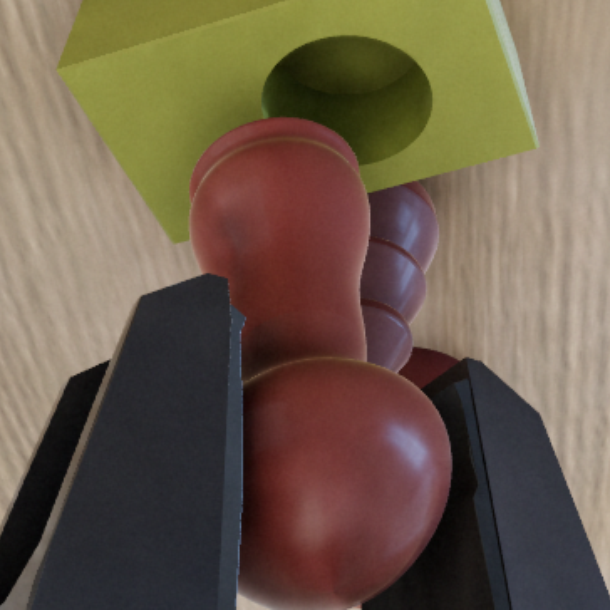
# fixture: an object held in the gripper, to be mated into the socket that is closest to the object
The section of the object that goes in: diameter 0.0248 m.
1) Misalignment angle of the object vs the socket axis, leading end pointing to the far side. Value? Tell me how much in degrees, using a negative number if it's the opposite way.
5
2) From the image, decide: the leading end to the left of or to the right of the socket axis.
left
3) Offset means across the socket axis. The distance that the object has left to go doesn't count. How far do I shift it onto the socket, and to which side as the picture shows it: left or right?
10.3 mm to the right
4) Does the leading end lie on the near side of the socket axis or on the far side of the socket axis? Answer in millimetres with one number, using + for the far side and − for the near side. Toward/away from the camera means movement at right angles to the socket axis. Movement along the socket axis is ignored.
3.7
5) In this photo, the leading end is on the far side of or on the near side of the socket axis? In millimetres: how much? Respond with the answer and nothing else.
far side, 3.7 mm
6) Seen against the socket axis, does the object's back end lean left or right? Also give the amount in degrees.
right, 9°
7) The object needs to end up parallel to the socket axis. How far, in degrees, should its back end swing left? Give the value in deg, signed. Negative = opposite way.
9
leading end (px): [275, 182]
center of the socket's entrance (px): [347, 104]
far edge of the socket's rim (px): [343, 166]
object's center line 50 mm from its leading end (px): [321, 510]
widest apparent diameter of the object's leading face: 171 px
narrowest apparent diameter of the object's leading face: 130 px
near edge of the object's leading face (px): [275, 113]
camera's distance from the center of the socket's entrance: 15.4 cm
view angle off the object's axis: 41°
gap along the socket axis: 13.3 mm
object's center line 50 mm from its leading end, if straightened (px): [246, 539]
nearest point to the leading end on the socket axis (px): [347, 165]
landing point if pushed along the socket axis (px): [280, 120]
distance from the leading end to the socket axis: 11.0 mm
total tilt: 10°
